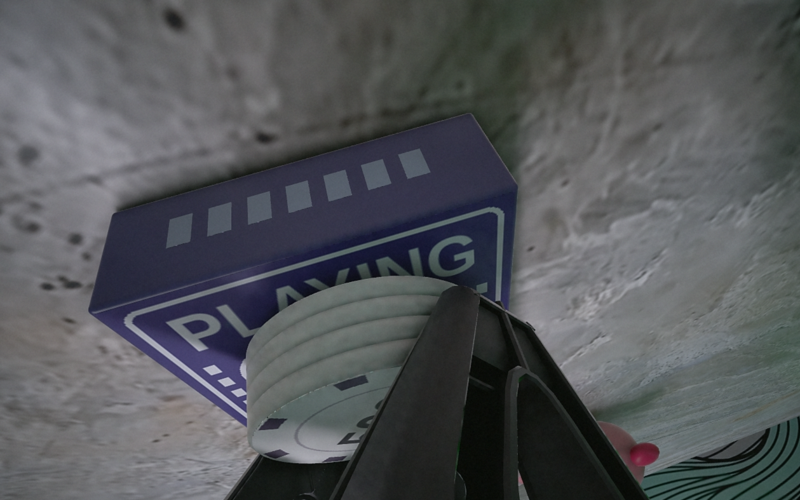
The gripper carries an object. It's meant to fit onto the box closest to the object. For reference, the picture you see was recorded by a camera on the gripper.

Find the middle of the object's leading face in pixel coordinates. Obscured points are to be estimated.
(369, 343)

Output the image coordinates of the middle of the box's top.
(374, 379)

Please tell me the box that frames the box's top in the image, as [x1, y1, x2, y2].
[82, 184, 522, 472]

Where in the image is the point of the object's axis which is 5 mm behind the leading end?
(374, 370)

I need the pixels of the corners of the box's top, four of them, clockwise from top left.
(82, 312), (522, 184), (502, 409), (304, 472)

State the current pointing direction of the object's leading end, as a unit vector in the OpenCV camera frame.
[-0.23, -0.77, 0.59]

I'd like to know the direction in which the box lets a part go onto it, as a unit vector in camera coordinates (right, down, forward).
[-0.25, -0.74, 0.63]

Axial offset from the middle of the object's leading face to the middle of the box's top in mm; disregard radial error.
3 mm

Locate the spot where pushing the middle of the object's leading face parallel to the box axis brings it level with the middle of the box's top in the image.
(366, 328)

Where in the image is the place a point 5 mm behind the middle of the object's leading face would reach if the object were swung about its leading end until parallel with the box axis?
(375, 369)

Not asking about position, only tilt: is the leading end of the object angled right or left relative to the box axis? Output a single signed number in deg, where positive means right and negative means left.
1

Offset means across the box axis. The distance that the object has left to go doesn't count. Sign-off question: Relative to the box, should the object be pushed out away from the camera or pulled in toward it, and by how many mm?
Out away from the camera, 21 mm

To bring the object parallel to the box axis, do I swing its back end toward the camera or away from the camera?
Toward

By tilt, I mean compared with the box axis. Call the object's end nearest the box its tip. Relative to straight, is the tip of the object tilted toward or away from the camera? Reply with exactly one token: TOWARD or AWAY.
TOWARD
